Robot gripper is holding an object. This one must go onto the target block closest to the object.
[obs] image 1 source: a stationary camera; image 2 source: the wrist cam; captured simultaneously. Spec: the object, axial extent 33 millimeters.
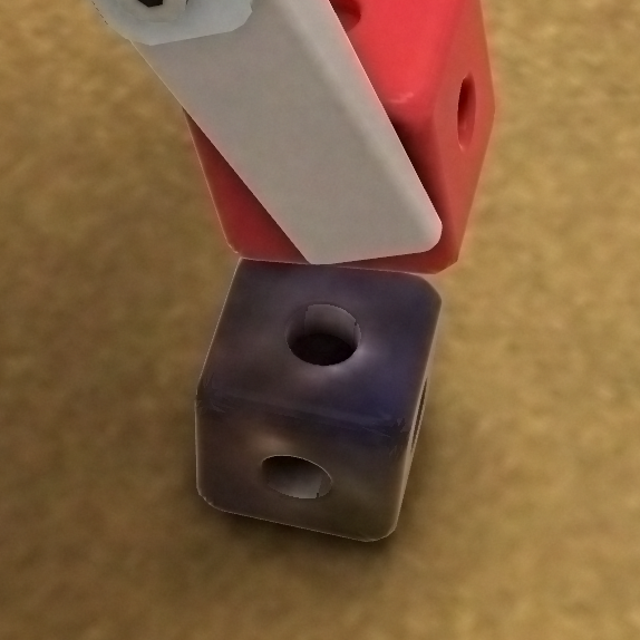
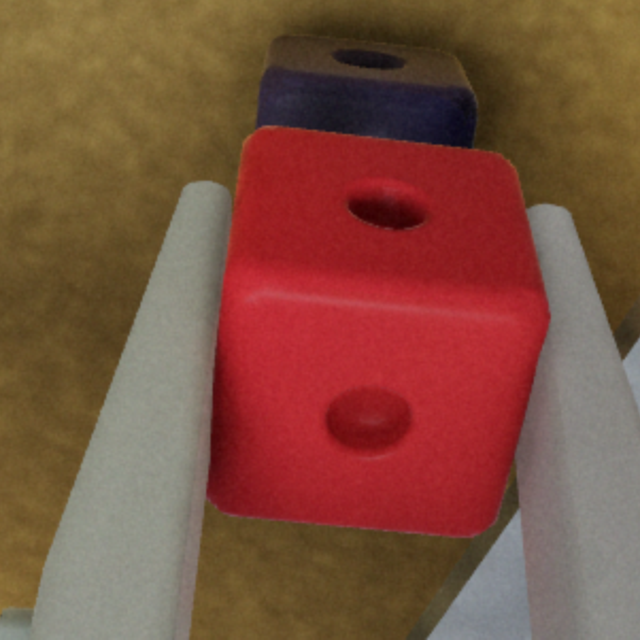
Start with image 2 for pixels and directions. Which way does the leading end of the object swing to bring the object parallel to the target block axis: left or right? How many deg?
left, 1 degree

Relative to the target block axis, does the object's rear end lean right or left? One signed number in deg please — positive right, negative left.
-1

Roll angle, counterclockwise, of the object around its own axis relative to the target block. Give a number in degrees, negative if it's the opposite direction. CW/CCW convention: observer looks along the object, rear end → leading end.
-1

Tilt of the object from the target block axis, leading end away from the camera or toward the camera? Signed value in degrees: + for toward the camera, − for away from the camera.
12

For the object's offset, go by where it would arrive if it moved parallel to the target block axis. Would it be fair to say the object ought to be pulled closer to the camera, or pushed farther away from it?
pushed

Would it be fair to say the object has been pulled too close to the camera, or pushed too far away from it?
pulled

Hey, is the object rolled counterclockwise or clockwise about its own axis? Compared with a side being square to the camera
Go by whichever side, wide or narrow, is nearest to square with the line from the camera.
clockwise
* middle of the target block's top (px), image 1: (322, 332)
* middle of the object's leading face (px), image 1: (367, 187)
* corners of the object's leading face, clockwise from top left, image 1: (288, 99), (499, 112), (454, 283), (230, 264)
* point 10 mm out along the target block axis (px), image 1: (325, 294)
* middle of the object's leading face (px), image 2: (364, 244)
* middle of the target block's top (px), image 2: (358, 190)
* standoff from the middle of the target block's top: 36 mm
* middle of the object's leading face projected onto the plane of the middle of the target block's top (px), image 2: (358, 159)
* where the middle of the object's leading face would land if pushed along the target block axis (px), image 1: (354, 335)

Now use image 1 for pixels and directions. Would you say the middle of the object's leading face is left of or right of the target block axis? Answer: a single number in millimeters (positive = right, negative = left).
5

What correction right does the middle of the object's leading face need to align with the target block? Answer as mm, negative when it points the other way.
-5
